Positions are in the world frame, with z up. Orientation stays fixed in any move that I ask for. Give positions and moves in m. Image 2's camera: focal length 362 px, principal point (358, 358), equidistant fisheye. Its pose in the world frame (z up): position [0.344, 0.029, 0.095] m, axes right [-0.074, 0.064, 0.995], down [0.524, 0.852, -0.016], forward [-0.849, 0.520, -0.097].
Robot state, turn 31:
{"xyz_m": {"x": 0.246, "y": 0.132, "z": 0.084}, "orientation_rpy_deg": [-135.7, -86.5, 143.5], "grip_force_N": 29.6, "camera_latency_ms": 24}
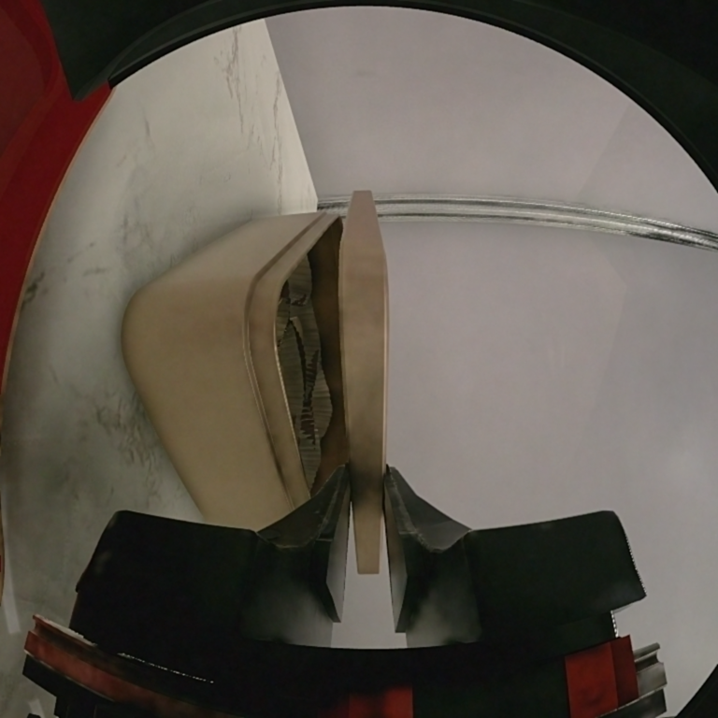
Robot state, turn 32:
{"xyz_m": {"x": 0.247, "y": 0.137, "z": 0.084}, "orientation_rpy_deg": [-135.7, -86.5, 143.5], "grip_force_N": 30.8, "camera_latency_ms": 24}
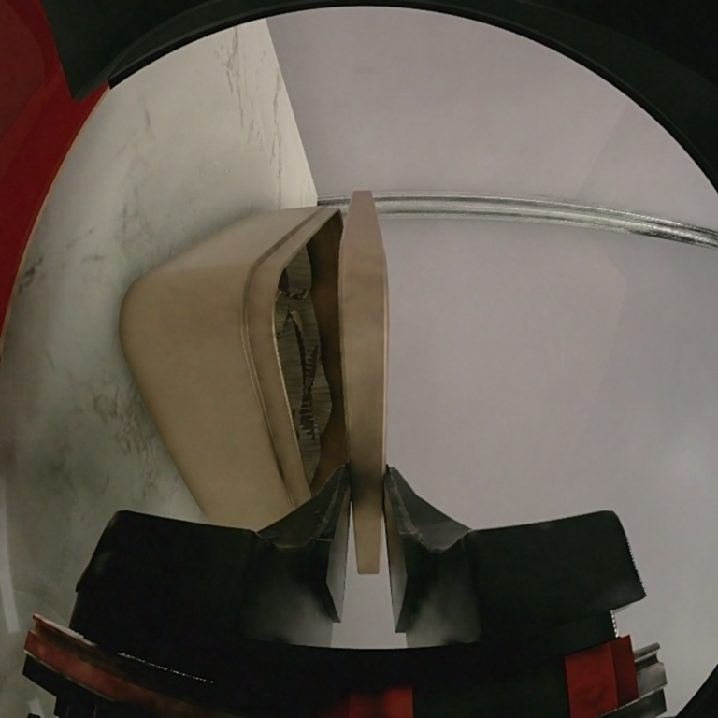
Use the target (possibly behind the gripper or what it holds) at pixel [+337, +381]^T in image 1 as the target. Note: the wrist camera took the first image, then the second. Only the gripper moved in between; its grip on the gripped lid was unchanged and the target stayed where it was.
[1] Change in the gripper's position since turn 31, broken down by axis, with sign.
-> {"x": 0.001, "y": 0.005, "z": 0.000}
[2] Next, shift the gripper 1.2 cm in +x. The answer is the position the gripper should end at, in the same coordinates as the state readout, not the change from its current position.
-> {"x": 0.259, "y": 0.137, "z": 0.084}
